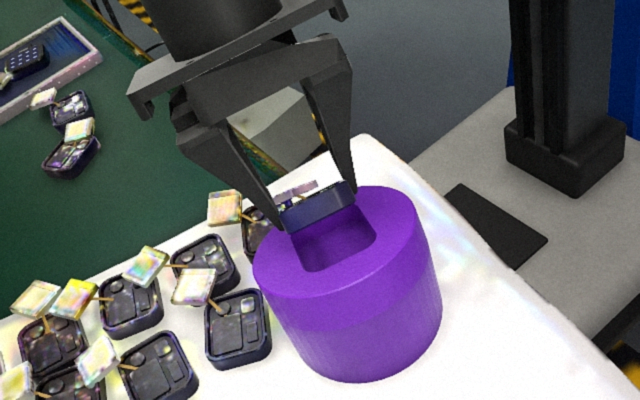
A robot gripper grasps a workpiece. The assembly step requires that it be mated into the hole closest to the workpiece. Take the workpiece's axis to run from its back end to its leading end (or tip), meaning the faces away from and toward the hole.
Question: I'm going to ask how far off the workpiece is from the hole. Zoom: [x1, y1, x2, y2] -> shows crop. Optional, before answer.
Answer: [230, 130, 400, 300]
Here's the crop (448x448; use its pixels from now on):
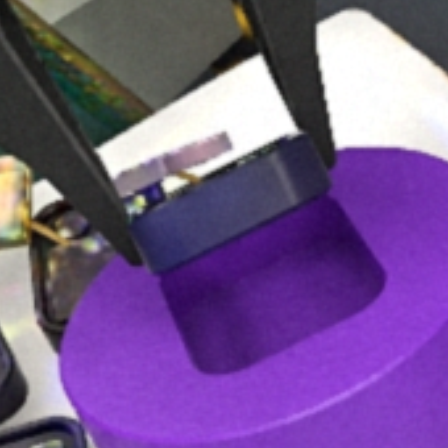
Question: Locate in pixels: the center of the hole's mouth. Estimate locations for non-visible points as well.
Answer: (267,279)
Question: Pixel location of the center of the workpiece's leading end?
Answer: (242,228)
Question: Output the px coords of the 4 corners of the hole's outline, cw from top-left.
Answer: (151,267), (325,182), (399,292), (202,389)
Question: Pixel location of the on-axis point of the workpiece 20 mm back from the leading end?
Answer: (198,140)
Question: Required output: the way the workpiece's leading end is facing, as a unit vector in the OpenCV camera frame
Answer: [0.44, 0.89, 0.04]
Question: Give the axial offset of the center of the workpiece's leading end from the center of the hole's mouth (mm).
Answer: 14 mm
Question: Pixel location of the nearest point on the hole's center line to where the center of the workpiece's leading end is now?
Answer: (243,228)
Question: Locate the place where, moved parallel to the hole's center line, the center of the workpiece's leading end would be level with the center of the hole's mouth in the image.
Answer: (266,279)
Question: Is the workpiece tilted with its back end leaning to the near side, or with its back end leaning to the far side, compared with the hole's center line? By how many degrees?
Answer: far side, 26°
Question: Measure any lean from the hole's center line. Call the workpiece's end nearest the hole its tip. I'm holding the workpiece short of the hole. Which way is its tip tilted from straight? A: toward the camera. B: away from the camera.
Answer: A
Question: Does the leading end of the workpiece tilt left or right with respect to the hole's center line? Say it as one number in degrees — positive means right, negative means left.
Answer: 1
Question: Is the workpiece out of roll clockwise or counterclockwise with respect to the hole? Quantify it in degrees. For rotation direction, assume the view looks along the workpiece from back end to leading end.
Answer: clockwise, 2°
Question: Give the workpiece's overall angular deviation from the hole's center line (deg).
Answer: 26°
